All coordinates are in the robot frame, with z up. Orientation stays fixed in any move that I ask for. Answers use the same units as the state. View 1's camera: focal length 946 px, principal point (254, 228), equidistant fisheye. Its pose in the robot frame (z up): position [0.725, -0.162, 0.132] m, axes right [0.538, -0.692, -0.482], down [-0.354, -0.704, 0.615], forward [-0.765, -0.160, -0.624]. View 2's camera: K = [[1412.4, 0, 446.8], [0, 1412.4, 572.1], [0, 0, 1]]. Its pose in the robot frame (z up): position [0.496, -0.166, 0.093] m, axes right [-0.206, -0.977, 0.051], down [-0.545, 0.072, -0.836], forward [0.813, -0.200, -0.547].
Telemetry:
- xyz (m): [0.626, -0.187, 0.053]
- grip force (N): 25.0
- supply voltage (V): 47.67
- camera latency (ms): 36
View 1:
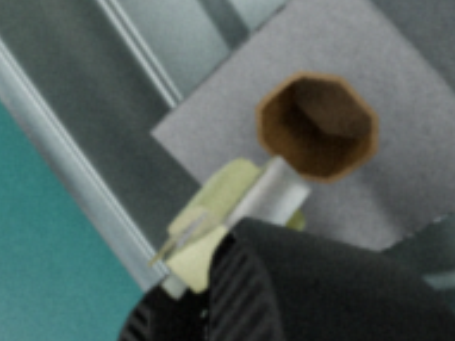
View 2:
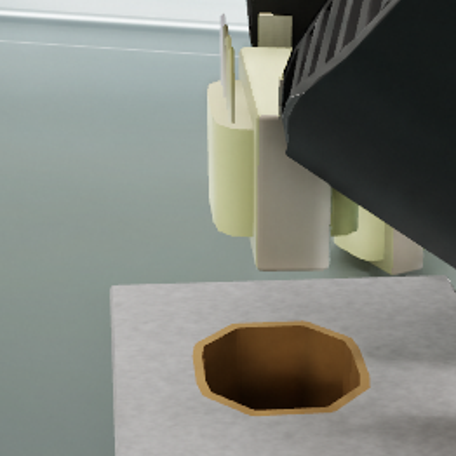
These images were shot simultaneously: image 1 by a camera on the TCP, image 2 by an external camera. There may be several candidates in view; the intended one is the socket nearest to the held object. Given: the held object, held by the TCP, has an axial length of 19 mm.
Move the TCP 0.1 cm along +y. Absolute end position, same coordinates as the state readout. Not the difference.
[0.626, -0.186, 0.053]
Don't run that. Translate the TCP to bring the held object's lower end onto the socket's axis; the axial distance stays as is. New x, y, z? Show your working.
Now at [0.626, -0.187, 0.053]
Move by [0.002, 0.000, 0.000]
x: 0.626 + 0.002 = 0.628
y: -0.187 + 0.000 = -0.187
z: 0.053 + 0.000 = 0.053
=> [0.628, -0.187, 0.053]
